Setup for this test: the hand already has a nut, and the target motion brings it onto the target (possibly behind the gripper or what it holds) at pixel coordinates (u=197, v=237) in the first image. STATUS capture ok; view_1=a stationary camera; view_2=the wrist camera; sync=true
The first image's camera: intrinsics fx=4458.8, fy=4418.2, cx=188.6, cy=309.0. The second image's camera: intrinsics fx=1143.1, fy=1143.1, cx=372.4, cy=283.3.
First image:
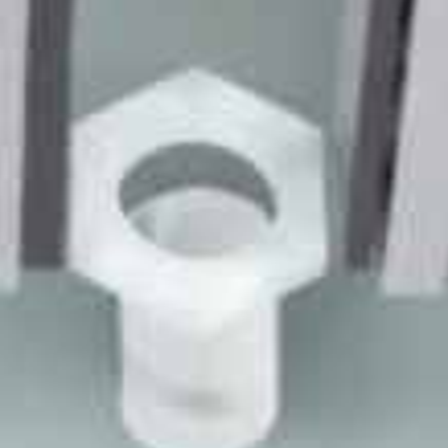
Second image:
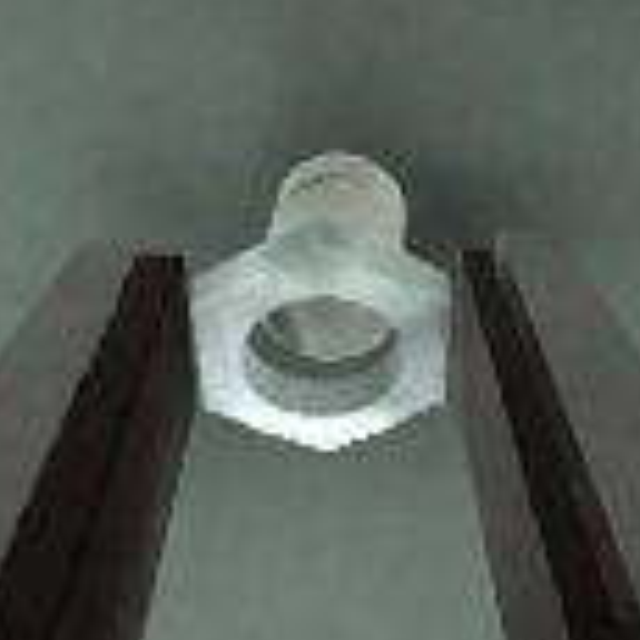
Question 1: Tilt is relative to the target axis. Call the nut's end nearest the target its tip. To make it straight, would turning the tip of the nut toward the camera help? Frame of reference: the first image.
Yes

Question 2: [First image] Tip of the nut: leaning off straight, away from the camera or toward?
Away

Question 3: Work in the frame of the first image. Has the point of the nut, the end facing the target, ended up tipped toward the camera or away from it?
Away from it

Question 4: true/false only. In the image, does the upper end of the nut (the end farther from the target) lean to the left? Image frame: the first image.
false

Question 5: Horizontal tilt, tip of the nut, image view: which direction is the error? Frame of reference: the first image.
Left

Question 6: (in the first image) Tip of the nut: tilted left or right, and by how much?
Left by 4.5°

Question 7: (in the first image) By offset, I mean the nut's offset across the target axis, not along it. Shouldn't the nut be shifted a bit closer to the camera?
No
